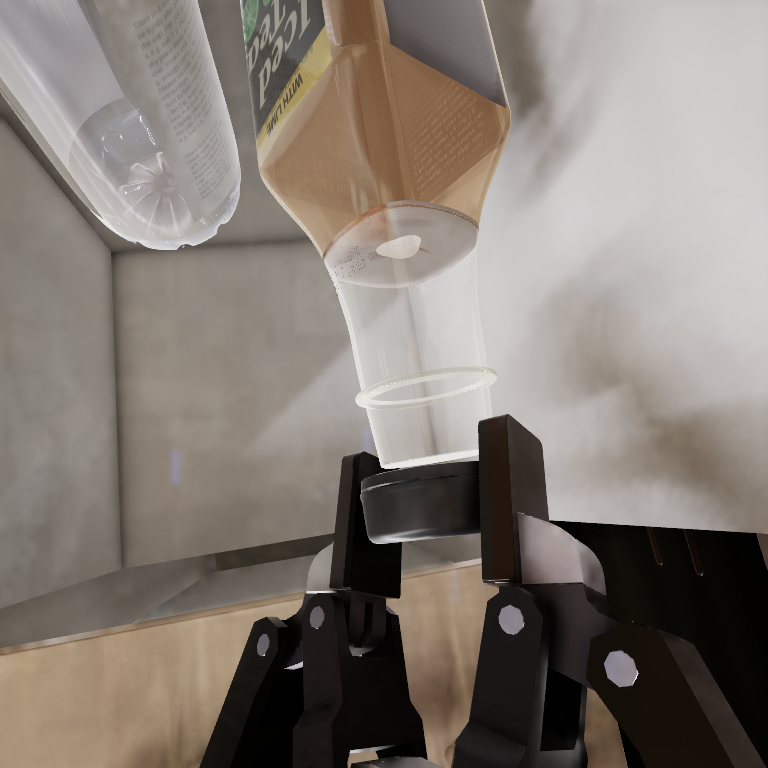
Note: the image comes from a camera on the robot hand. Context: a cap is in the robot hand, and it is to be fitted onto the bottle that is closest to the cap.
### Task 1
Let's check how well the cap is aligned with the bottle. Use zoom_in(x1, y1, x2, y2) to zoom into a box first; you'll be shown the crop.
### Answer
zoom_in(320, 390, 560, 630)
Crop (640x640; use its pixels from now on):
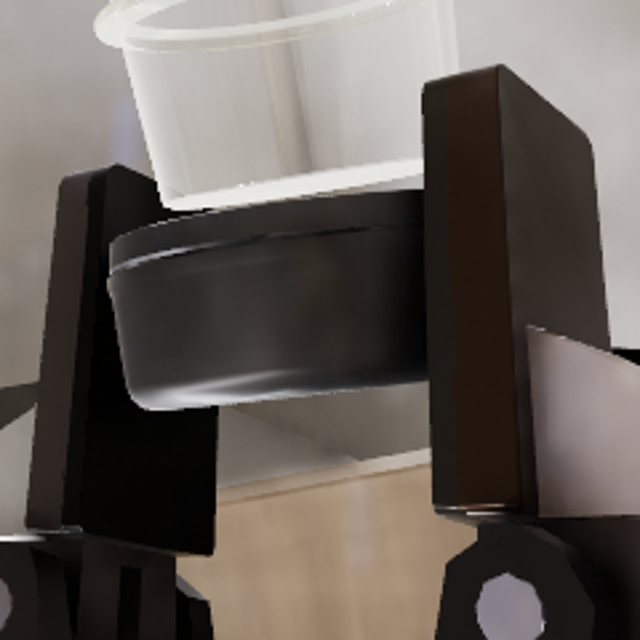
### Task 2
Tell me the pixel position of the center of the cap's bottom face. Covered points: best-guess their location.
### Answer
[303, 223]
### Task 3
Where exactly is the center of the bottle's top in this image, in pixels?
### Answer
[314, 187]
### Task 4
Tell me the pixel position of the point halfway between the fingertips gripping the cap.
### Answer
[313, 144]
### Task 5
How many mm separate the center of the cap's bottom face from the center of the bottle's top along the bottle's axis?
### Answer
3 mm
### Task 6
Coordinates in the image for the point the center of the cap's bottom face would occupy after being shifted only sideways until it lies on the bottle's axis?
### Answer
[320, 220]
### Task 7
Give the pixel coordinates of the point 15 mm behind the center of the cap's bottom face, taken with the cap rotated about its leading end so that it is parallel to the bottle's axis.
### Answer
[330, 376]
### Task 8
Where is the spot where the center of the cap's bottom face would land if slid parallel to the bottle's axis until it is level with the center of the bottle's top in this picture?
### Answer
[298, 190]
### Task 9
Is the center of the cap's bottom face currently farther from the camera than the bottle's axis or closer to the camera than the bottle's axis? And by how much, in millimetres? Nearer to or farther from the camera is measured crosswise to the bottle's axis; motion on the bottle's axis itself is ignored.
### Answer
Can't tell exactly from this view: somewhere between 3 mm closer and 16 mm farther. A closer look or another angle would help.
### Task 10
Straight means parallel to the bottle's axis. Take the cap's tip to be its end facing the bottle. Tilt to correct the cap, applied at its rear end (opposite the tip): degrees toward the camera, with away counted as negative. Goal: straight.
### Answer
-4.7°
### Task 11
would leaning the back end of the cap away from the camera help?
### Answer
yes
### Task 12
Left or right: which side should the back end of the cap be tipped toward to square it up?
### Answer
Right
